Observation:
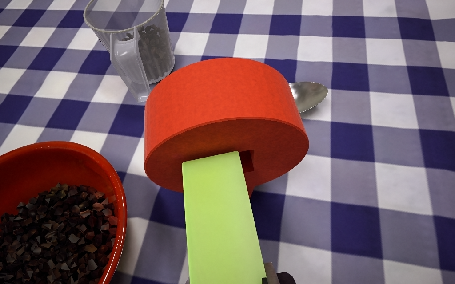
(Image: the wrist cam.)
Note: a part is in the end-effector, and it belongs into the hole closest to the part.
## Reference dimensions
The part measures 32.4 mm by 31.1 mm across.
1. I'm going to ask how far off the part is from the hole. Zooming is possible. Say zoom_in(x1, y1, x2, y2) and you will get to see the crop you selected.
zoom_in(90, 64, 310, 284)
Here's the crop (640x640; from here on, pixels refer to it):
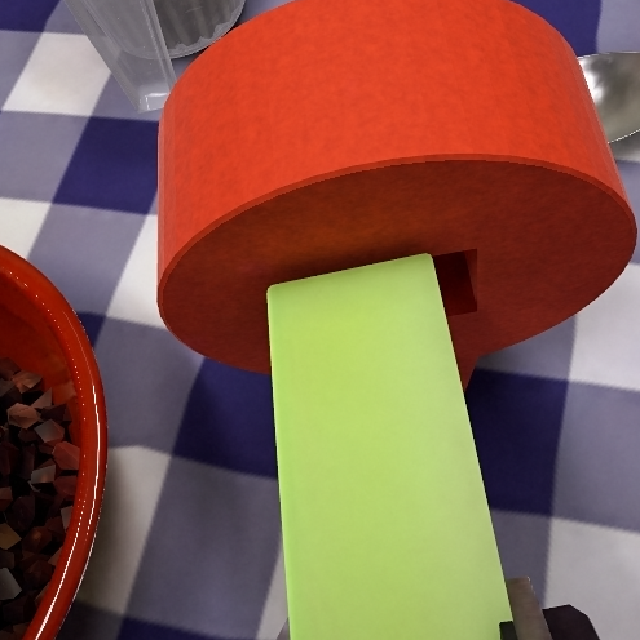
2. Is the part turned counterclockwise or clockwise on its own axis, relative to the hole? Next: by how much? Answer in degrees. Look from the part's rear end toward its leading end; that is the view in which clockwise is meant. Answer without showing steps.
0 degrees
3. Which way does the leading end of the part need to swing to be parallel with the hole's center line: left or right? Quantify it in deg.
right, 1 degree
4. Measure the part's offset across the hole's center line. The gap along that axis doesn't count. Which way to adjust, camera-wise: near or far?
Far.
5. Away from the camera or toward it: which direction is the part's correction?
Away from the camera.
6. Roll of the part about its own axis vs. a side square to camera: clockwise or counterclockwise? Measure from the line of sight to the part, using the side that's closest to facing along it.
counterclockwise
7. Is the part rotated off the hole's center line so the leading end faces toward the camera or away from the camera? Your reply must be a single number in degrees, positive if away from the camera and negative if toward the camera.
+5
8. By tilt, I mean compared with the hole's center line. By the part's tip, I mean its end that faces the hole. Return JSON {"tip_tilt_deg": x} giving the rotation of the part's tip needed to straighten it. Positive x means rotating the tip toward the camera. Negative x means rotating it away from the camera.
{"tip_tilt_deg": 5}
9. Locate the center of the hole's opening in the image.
x=403, y=295
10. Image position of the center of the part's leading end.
x=361, y=301
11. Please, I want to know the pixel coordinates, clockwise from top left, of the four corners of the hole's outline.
x=314, y=277, x=477, y=248, x=478, y=311, x=340, y=335
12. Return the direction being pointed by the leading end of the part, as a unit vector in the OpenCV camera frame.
[-0.16, -0.80, 0.58]
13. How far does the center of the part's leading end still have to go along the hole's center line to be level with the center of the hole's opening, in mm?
3 mm
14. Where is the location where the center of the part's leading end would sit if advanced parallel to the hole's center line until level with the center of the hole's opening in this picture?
x=359, y=288
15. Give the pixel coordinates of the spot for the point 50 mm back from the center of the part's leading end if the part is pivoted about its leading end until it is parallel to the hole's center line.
x=396, y=559
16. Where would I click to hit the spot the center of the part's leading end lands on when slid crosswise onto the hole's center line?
x=405, y=308
